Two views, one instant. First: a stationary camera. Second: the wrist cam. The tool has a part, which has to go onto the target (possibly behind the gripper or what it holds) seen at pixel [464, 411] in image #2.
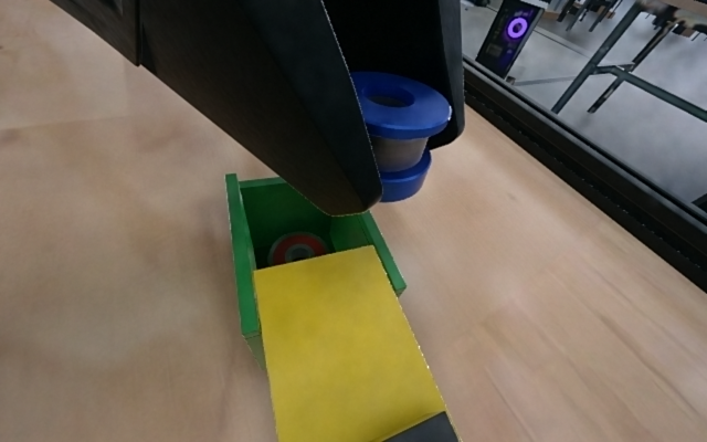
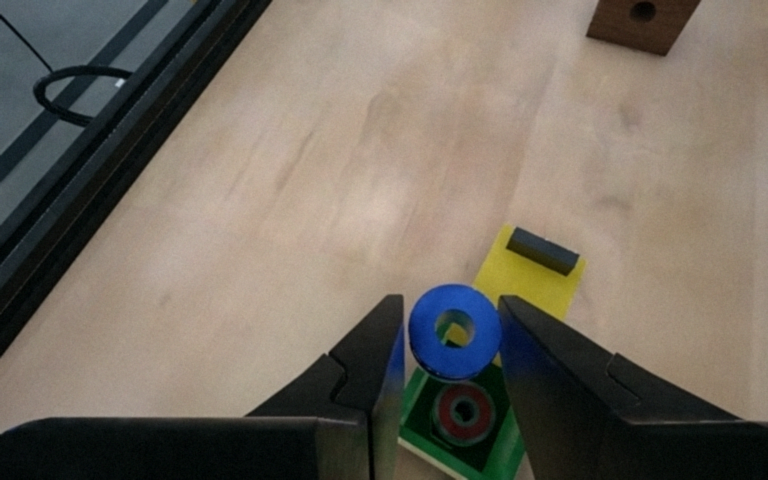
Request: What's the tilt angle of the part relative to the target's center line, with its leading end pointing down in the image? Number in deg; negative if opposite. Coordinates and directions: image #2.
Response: -5

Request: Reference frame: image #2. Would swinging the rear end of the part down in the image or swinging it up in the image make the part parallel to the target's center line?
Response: up

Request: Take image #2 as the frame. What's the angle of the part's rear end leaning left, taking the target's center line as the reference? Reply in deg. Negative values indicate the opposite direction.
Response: +2
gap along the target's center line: 39 mm
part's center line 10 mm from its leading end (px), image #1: (383, 119)
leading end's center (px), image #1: (373, 168)
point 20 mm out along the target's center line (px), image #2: (474, 402)
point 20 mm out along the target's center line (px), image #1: (301, 214)
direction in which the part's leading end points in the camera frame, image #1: [-0.12, 0.68, 0.73]

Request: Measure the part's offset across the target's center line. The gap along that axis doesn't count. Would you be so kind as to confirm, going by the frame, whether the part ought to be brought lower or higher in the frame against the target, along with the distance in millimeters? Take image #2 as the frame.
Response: Lower, 12 mm

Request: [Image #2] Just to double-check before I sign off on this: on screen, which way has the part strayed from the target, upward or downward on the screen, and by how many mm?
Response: Upward, 12 mm
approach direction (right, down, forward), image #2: [0.03, 0.46, 0.89]
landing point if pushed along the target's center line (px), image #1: (344, 265)

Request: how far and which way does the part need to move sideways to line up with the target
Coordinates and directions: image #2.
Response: 7 mm right
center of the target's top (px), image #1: (300, 256)
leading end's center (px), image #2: (450, 340)
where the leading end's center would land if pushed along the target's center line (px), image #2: (438, 371)
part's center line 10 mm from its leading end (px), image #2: (453, 331)

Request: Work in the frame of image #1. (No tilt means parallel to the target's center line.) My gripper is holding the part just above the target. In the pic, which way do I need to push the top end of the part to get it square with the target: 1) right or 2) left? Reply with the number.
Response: 1

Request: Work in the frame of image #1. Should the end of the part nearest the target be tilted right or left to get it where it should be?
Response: left
